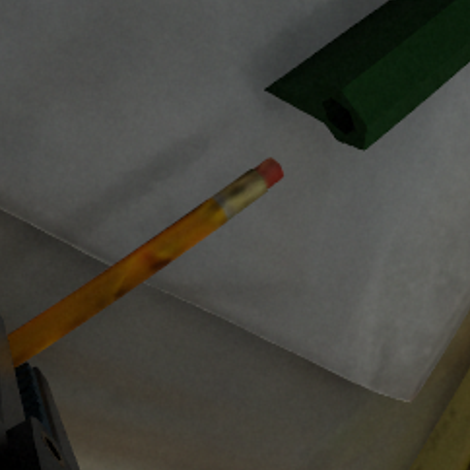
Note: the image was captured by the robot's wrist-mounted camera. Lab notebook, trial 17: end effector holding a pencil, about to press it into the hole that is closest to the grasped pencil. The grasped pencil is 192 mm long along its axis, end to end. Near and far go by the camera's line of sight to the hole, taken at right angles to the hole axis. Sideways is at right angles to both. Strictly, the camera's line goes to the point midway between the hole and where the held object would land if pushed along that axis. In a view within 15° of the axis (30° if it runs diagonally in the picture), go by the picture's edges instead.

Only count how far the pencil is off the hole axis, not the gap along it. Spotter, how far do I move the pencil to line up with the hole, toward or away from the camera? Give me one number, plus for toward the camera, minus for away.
+6 mm
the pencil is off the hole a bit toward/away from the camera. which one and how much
away, 6 mm
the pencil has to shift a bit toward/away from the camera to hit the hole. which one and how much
toward, 6 mm
